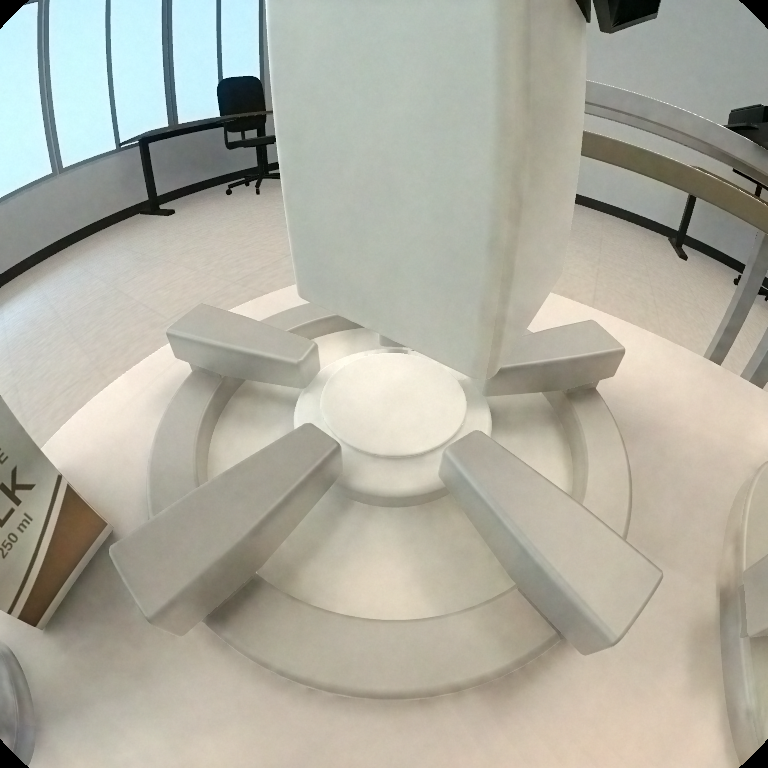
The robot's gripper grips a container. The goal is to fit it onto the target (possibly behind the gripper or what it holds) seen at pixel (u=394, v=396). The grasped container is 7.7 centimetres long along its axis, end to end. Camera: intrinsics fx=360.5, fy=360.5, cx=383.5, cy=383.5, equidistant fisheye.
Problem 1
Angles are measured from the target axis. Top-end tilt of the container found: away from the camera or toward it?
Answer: The top end is tilted 8° toward the camera.

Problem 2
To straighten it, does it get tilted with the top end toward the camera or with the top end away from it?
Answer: Top away

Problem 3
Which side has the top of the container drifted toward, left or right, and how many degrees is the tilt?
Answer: Left, 3°

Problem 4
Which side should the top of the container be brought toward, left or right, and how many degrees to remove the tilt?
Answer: Right, 3°

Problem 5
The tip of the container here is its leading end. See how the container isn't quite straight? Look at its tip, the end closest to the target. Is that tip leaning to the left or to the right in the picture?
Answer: Right

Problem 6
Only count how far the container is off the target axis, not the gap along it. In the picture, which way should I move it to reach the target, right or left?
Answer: left

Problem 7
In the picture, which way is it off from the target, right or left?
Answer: right

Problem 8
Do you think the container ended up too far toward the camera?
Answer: Yes
